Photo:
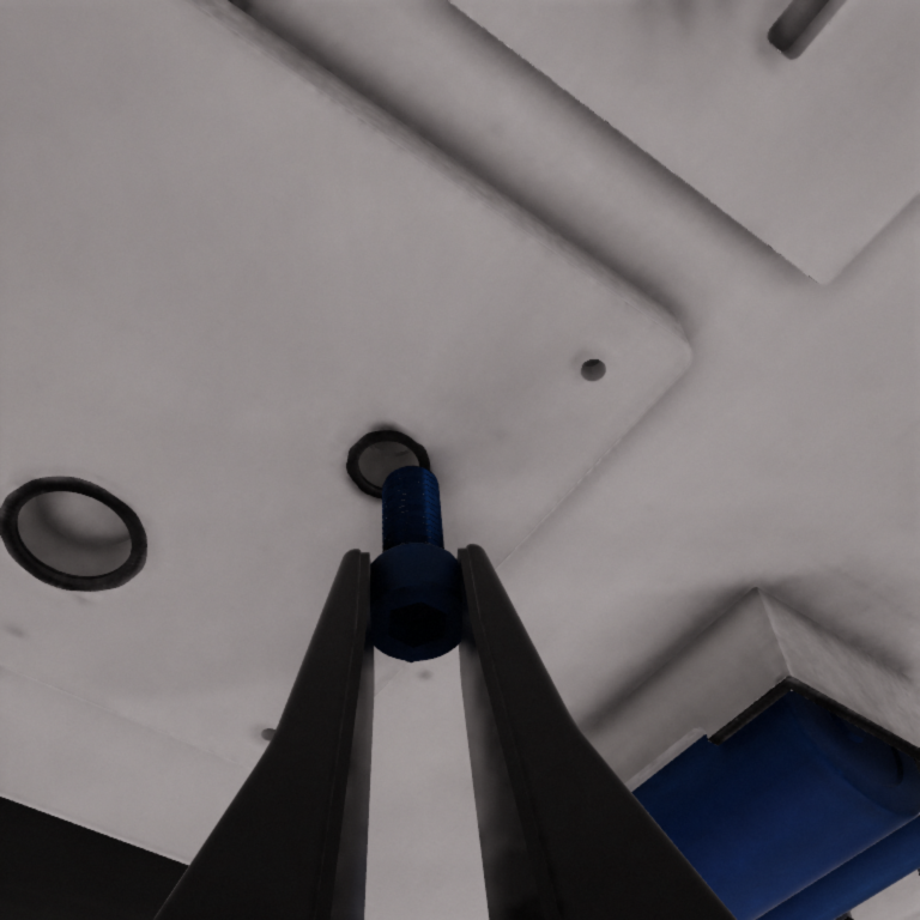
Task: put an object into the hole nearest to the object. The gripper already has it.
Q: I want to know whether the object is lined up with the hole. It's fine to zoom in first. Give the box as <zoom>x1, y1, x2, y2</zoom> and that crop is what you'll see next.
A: <zoom>250, 420, 490, 660</zoom>
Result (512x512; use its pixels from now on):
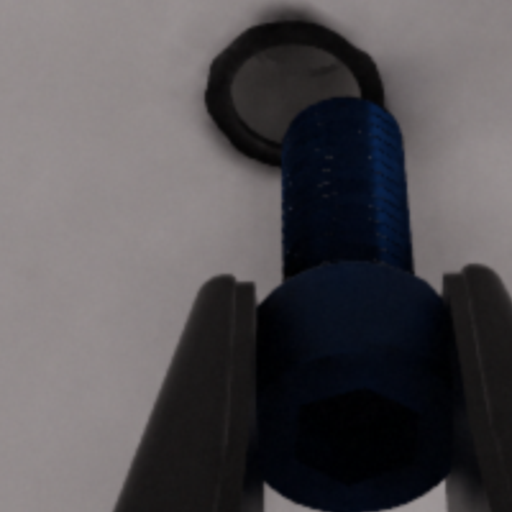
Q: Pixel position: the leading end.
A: (342, 141)
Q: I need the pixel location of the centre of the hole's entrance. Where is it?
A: (295, 98)
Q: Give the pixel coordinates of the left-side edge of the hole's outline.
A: (229, 93)
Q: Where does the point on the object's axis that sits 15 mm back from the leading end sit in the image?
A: (349, 284)
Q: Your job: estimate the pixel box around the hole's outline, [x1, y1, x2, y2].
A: [230, 44, 360, 151]
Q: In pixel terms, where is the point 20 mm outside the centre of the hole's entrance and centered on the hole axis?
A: (276, 291)
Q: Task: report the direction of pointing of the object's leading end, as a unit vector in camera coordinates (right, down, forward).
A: [-0.07, -0.56, 0.82]
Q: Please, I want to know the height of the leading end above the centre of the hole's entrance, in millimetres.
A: 1.8
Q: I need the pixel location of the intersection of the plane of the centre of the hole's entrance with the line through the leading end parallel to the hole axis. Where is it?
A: (343, 125)
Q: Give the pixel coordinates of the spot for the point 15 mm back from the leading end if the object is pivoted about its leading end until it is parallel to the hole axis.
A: (332, 285)
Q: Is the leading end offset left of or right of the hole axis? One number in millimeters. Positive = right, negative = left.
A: +3.3
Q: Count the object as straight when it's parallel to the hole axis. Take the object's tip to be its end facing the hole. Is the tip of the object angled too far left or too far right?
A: Too far left
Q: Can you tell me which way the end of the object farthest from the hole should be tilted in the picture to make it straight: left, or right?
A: Left
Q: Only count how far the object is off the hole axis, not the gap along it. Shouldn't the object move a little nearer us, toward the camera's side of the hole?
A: Yes
